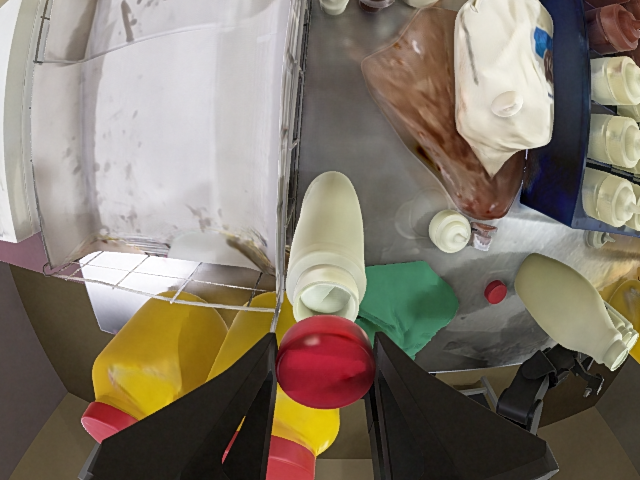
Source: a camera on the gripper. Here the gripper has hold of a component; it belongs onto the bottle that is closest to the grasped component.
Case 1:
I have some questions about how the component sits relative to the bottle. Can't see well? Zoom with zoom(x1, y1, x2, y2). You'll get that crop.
zoom(230, 250, 390, 410)
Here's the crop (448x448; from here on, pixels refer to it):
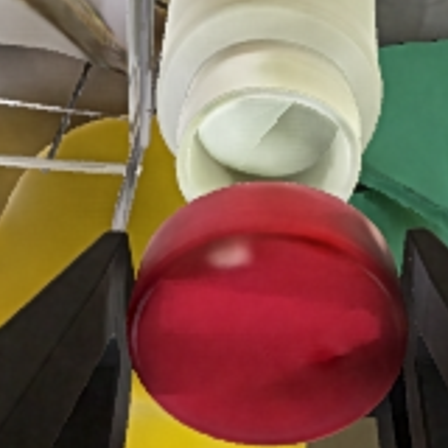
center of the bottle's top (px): [268, 168]
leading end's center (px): [267, 296]
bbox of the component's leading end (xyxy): [137, 180, 398, 393]
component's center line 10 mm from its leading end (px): [267, 336]
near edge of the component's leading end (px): [268, 179]
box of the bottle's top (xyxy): [174, 87, 361, 239]
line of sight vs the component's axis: 34°
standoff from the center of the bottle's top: 30 mm
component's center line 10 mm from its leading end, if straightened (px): [267, 345]
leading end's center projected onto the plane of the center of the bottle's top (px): [268, 178]
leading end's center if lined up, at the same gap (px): [267, 285]
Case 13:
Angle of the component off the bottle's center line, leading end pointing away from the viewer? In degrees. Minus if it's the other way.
10
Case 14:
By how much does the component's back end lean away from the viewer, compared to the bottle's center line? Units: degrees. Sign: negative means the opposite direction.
-10
